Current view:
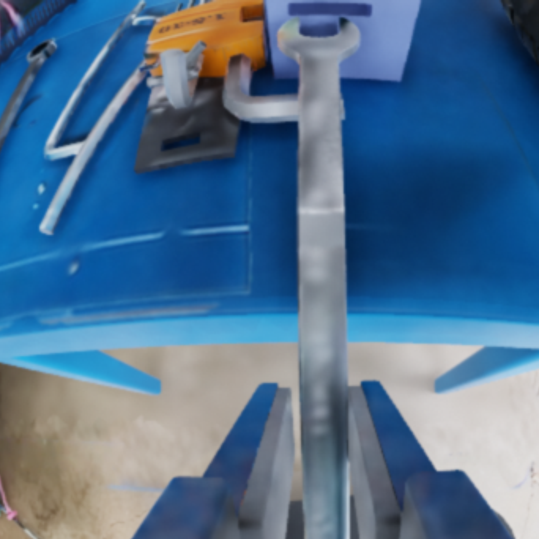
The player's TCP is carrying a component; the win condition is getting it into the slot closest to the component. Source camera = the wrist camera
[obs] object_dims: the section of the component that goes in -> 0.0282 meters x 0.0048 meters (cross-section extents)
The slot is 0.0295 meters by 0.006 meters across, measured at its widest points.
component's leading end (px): x=318, y=19
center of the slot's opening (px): x=329, y=8
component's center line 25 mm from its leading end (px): x=319, y=57
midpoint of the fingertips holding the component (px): x=320, y=420
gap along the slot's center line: 0.3 mm
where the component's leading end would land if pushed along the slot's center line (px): x=318, y=19
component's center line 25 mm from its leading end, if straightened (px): x=319, y=52
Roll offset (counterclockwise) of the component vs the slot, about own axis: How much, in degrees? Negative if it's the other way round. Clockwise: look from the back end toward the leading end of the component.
0
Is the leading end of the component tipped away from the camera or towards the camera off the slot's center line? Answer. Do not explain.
towards
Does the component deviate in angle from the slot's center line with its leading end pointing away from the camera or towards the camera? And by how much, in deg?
5° towards
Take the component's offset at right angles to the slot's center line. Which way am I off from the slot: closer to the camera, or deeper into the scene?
Deeper into the scene.
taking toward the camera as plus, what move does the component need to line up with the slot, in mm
+5.0 mm
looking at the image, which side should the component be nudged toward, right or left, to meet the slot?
right
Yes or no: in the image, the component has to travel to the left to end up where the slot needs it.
No
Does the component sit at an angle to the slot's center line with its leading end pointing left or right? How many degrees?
1° right
